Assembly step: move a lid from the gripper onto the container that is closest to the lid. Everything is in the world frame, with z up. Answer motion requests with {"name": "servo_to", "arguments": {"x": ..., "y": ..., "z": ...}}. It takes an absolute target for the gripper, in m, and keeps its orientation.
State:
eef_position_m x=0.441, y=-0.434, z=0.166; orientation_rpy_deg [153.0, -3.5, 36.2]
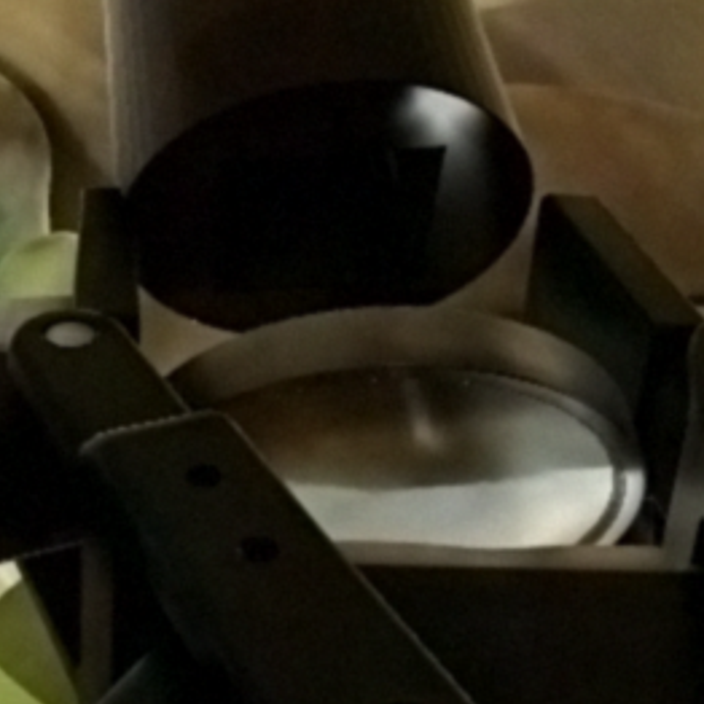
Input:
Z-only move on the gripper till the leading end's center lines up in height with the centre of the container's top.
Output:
{"name": "servo_to", "arguments": {"x": 0.441, "y": -0.434, "z": 0.132}}
